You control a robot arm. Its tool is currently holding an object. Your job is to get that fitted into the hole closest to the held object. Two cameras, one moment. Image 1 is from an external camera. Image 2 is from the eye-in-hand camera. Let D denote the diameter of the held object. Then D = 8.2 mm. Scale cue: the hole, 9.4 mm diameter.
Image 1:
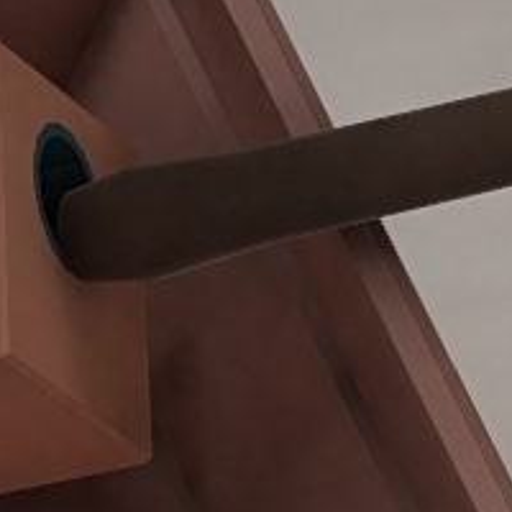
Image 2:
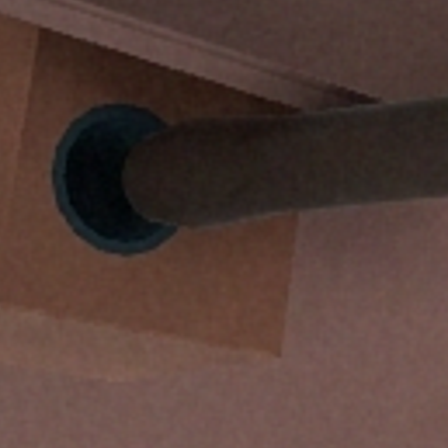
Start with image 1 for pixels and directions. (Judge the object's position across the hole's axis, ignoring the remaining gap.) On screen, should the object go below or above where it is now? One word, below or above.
above
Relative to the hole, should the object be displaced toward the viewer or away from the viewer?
Away from the viewer
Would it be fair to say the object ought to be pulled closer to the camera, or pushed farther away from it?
pushed
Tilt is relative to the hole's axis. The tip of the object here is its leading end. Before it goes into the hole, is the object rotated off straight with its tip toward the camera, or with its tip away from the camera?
It's rotated with its tip away from the camera.
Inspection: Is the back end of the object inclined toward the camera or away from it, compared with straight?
The back end is inclined 4° toward the camera.
